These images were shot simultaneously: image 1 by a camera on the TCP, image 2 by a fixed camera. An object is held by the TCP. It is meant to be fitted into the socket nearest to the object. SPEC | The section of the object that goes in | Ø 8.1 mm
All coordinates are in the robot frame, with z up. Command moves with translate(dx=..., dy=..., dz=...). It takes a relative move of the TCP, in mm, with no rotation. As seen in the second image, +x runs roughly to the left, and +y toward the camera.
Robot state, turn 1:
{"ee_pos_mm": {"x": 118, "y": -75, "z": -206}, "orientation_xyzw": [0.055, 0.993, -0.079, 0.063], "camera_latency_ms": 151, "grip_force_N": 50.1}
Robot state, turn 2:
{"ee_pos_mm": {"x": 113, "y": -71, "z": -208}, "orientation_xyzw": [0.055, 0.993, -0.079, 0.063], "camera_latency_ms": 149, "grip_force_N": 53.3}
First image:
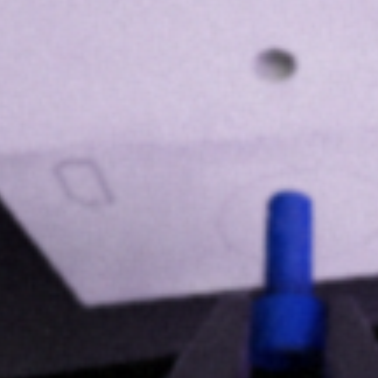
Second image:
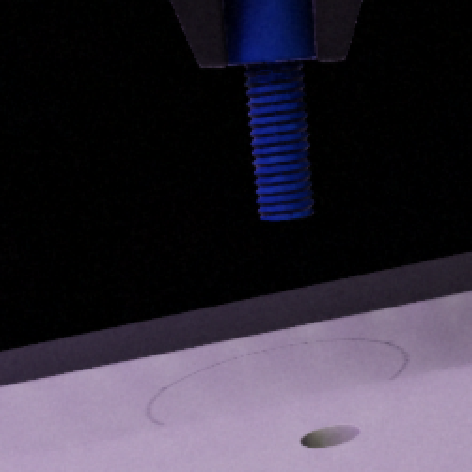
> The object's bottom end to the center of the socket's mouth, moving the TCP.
translate(dx=0, dy=2, dz=-33)

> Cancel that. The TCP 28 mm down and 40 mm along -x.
translate(dx=-40, dy=0, dz=-28)
